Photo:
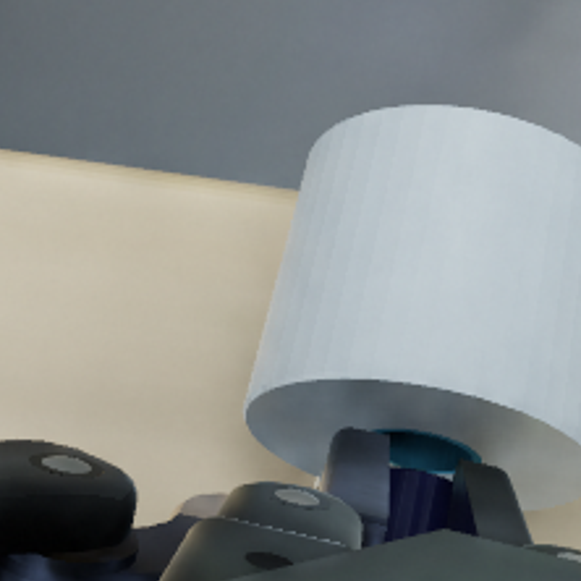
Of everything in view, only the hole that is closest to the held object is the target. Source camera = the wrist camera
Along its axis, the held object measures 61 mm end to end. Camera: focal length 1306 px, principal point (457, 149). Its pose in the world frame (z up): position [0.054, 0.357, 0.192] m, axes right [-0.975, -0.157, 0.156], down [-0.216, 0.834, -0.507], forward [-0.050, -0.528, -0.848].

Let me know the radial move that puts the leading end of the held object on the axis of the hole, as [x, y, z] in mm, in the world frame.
[-0.2, 0.0, -2.9]
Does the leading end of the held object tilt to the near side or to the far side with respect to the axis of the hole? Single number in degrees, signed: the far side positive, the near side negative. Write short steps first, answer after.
If it were straight, the held object would be seen about 73° from end-on
It's seen about 74° from end-on
Its rear end leans 74 - 73 = 1° to the far side, so its leading end points to the near side
=> -1
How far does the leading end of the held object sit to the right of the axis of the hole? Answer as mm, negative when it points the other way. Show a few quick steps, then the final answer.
Leading end at (414, 482), hole at (420, 452)
Gap along the axis ≈ 4.8 mm
Pushed straight in, it lands at (421, 444)
Its miss has a component of 0.1 px right
Scale that way ≈ 8.22 px/mm
Offset = 0.1 / 8.22 = 0.0 mm
=> 0.0
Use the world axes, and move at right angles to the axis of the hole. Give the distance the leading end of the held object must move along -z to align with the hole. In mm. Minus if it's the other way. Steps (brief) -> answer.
Move right ≈ 0.0 mm, along [-1.00, 0.00, 0.07]
Move to the far side ≈ 2.9 mm, along [-0.07, 0.00, -1.00]
z: 0.0 × 0.07 + 2.9 × -1.0 = -2.9 mm
=> 2.9
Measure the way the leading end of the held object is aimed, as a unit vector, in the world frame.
[0.00, -1.00, 0.03]
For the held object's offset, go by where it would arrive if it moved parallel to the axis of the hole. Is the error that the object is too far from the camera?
No
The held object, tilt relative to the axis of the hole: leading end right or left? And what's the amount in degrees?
0°
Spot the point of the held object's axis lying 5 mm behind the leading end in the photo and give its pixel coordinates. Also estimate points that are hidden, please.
(407, 524)
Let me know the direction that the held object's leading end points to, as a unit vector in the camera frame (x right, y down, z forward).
[0.16, -0.85, 0.50]
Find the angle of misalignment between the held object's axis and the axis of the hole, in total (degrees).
2°
